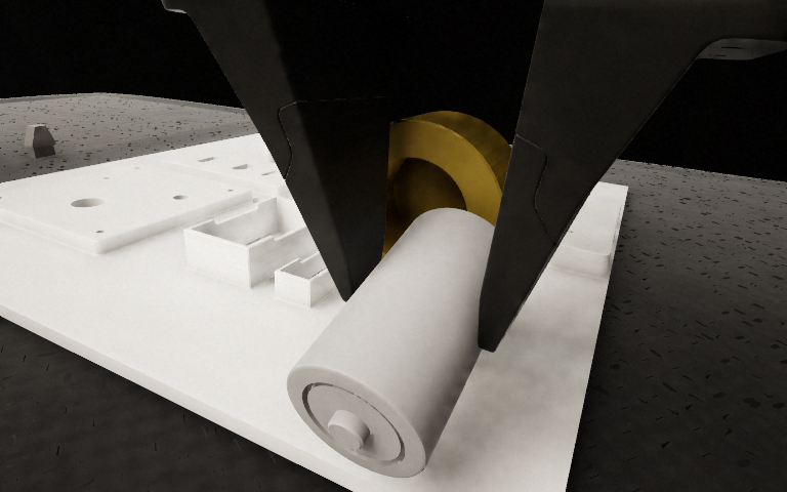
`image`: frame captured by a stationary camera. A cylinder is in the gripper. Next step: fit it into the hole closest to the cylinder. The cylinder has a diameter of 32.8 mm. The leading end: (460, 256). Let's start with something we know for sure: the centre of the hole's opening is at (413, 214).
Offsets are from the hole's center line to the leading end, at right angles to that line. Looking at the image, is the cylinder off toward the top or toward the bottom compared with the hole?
It's off toward the bottom of the image.
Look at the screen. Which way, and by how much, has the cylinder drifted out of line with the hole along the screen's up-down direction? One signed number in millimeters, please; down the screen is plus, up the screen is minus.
+8.7 mm
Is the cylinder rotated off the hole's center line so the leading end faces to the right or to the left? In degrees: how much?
2.3 degrees right
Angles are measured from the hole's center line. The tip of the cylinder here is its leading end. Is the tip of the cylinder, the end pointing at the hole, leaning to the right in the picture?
Yes
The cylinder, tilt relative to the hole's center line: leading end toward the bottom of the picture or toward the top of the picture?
Up
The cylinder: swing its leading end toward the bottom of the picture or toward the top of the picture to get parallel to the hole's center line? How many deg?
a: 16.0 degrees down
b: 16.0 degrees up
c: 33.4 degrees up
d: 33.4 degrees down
a
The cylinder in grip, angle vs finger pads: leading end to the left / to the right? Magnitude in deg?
0.8 degrees left
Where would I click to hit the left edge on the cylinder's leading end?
(408, 245)
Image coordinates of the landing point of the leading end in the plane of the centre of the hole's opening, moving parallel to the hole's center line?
(464, 251)
